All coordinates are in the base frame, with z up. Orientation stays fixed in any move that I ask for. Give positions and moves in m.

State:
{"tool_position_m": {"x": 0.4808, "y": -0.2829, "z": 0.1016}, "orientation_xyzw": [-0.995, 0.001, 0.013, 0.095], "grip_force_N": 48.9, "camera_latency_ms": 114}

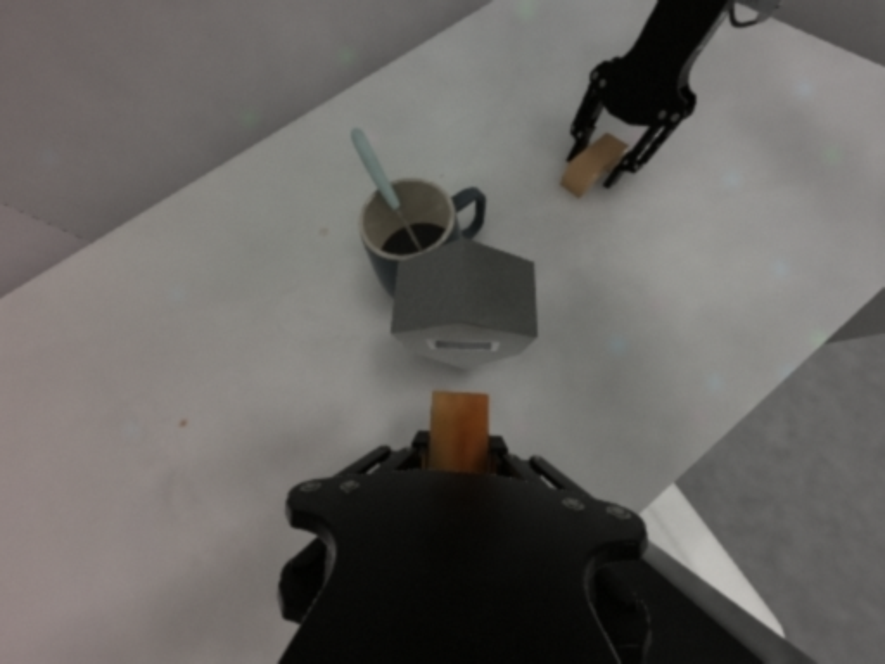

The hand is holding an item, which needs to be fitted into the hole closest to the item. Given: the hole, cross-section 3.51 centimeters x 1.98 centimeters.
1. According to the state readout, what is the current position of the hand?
{"x": 0.4808, "y": -0.2829, "z": 0.1016}
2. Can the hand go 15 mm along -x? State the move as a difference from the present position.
{"x": -0.0150, "y": 0.0000, "z": 0.0000}
